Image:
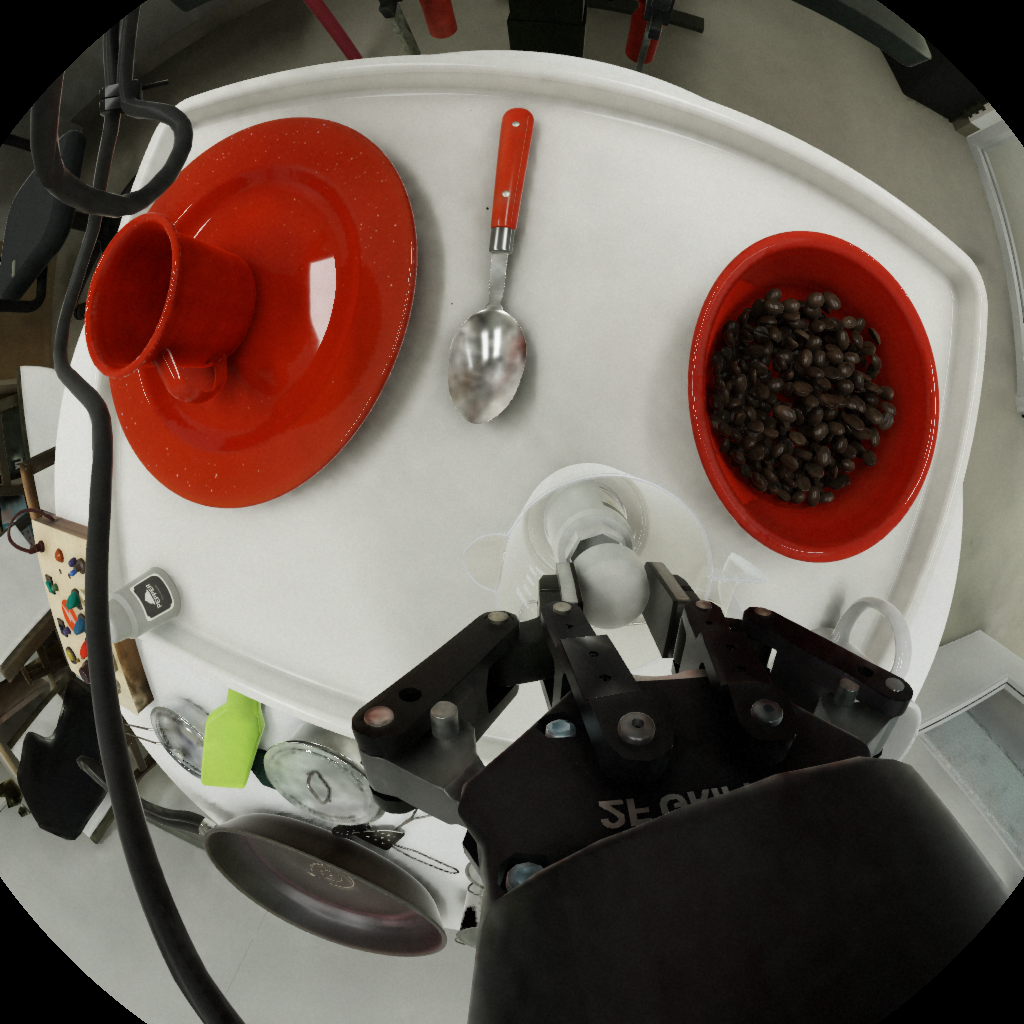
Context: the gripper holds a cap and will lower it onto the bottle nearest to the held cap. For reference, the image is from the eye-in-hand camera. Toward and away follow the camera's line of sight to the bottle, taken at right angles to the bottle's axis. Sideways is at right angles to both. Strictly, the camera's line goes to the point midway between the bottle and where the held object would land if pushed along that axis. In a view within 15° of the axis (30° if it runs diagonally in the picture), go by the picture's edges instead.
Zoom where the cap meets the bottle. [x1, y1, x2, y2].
[530, 510, 680, 660]
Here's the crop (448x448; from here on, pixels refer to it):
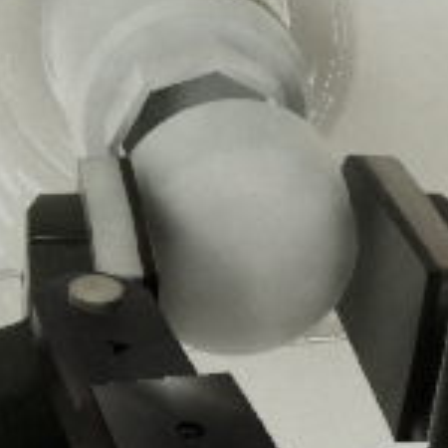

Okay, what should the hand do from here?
Shift the cap 7 mm towards the camera. Then guide it straight on.

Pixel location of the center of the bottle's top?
(205, 155)

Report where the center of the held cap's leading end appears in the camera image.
(228, 213)

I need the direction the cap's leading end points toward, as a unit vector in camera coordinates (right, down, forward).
[0.04, -0.26, 0.96]

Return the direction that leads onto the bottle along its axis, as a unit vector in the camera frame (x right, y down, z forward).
[0.07, -0.24, 0.97]

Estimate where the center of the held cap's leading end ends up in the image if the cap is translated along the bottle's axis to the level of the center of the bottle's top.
(224, 201)
